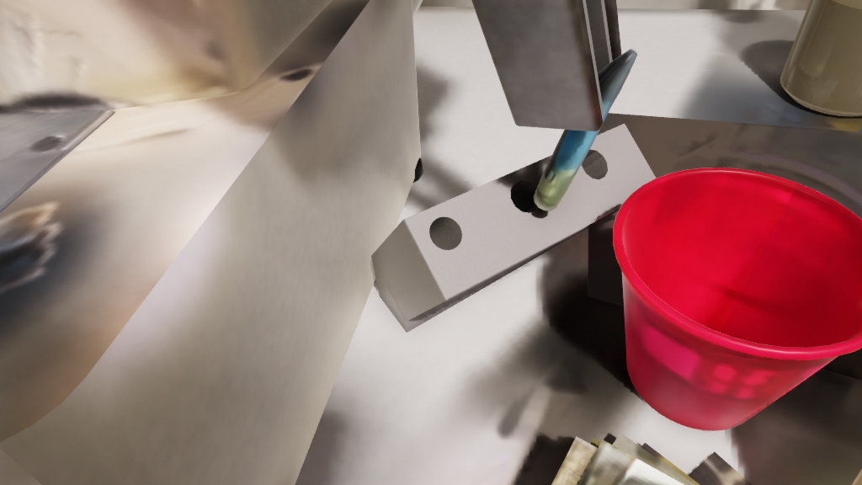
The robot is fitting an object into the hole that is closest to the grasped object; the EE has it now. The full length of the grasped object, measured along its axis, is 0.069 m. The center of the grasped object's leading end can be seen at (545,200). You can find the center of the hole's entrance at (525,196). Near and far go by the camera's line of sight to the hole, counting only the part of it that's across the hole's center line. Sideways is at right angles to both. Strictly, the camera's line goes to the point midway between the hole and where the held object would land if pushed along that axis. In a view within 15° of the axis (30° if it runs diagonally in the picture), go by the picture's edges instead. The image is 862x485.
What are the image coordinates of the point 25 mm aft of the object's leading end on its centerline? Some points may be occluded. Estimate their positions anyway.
(567,158)
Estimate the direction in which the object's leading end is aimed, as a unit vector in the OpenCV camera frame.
[-0.11, 0.48, 0.87]
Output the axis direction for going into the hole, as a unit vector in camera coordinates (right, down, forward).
[-0.32, 0.27, 0.91]
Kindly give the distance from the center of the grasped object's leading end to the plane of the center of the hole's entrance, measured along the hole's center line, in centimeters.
0.9
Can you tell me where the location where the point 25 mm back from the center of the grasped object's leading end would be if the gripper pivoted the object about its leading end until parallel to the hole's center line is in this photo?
(584,173)
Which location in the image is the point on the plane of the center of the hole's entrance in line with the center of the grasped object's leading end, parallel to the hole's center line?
(534,207)
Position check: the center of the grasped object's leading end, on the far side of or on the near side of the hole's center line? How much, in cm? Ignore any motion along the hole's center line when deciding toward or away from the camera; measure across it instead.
0.0 cm
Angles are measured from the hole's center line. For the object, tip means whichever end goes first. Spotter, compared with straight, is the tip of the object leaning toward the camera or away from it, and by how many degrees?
Away from the camera, 2.4°
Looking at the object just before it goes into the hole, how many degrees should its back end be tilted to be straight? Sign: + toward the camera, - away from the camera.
-2.4°
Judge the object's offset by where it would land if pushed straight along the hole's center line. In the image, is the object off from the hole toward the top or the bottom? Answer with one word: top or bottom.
bottom
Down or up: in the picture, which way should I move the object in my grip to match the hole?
up
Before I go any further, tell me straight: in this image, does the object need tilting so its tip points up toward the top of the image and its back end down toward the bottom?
Yes
